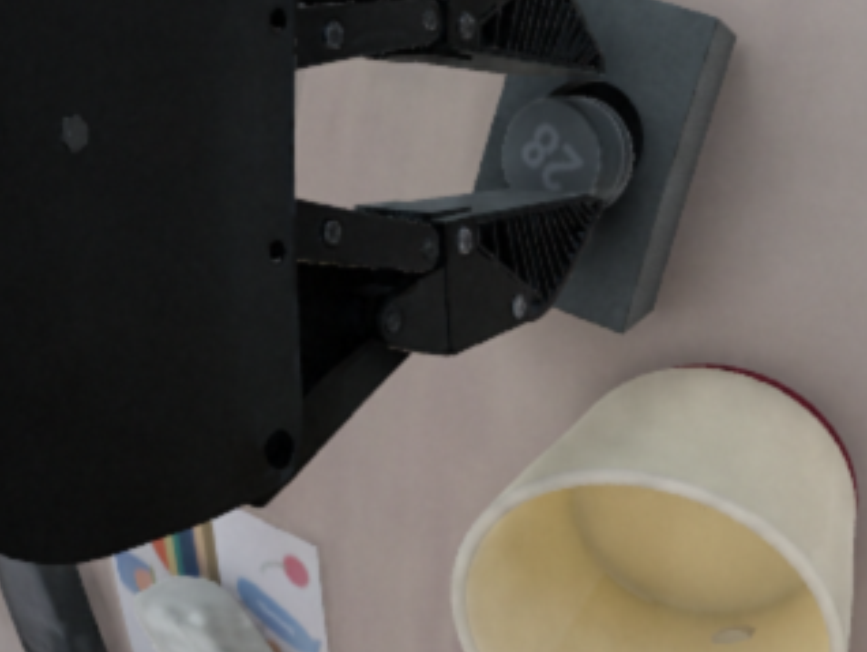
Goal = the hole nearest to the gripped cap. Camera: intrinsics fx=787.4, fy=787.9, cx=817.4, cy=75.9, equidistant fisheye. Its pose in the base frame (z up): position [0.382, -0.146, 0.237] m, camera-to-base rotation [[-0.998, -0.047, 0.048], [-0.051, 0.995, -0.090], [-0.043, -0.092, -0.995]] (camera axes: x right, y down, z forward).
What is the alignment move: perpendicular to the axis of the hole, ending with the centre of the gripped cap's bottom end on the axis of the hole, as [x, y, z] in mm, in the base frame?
[0.5, -4.3, 0.0]

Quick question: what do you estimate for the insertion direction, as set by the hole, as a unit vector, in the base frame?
[0.00, 0.00, -1.00]

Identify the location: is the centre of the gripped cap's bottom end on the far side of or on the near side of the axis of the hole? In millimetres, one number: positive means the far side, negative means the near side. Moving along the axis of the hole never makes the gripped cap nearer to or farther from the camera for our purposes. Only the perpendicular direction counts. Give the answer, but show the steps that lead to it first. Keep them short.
Leading end at (581, 154), hole at (585, 138)
Gap along the axis ≈ 3.9 mm
Pushed straight in, it lands at (586, 154)
Its miss has a component of 0.9 px to the near side
Scale that way ≈ 3.47 px/mm
Offset = 0.9 / 3.47 = 0.3 mm
So: -0.3

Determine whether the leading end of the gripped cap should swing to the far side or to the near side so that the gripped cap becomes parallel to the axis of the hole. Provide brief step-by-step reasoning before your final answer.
Leading end at (581, 154)
10 mm back along its center line: (563, 156)
If it were straight, that would be at (568, 155)
The difference has a component of 5.7 px to the far side
At about 3.66 px/mm, that's 5.7 / 3.66 = 1.6 mm
Its rear end leans asin(1.6 / 10) = 9° that way, so its leading end points to the near side
So: far side

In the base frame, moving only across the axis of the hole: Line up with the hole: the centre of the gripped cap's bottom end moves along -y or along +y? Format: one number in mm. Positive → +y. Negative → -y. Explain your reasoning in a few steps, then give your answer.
Move toward the bottom of the picture ≈ -4.3 mm, along [-0.05, 1.00, 0.00]
Move to the far side ≈ 0.3 mm, along [1.00, 0.05, 0.00]
y: -4.3 × 1.0 + 0.3 × 0.05 = -4.3 mm
So: -4.3

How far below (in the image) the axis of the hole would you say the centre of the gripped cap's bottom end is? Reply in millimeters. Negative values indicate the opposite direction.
4.3

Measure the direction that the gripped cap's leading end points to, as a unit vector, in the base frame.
[-0.15, -0.04, -0.99]

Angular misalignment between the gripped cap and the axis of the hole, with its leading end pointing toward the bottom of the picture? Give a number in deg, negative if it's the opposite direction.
-2

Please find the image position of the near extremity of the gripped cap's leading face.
(634, 156)

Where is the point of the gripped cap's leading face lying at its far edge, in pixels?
(533, 153)

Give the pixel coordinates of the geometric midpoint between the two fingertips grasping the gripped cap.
(562, 154)

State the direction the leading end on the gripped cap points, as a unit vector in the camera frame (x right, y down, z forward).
[0.20, 0.06, 0.98]

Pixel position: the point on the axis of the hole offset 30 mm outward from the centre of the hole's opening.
(543, 136)
